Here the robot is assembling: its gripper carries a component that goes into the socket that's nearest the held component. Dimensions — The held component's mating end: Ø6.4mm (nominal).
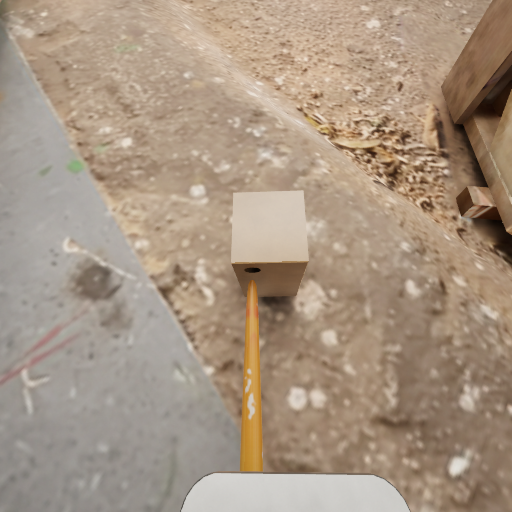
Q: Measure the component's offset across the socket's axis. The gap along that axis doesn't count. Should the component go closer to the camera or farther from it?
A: Closer

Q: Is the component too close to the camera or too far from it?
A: Too far
